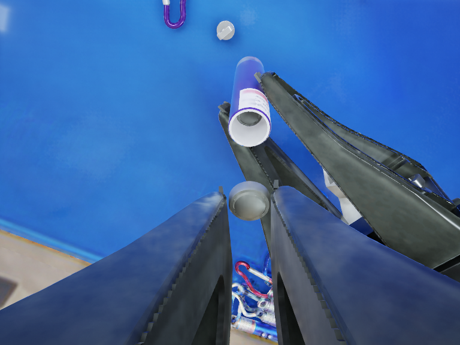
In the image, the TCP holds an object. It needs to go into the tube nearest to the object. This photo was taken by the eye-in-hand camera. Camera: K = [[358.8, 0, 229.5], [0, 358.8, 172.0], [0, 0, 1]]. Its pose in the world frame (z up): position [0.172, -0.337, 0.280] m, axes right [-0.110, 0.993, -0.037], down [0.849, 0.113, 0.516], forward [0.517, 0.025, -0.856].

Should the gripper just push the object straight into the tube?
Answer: Yes. It's lined up and straight, so guide it straight in.
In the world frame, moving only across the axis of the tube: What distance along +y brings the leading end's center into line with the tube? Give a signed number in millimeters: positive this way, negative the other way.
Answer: 0.3
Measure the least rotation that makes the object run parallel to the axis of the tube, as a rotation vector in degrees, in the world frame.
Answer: [1, -1, 0]
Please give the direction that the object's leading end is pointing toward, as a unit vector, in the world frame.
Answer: [-0.02, -0.01, -1.00]
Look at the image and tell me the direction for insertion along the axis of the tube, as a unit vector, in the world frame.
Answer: [0.00, 0.00, -1.00]
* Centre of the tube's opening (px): (249, 128)
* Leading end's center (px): (249, 197)
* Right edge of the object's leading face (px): (269, 196)
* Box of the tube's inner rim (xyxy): [231, 111, 267, 144]
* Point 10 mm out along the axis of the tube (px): (249, 143)
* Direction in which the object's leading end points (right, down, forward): [0.03, -0.54, 0.84]
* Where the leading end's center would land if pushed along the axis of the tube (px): (248, 129)
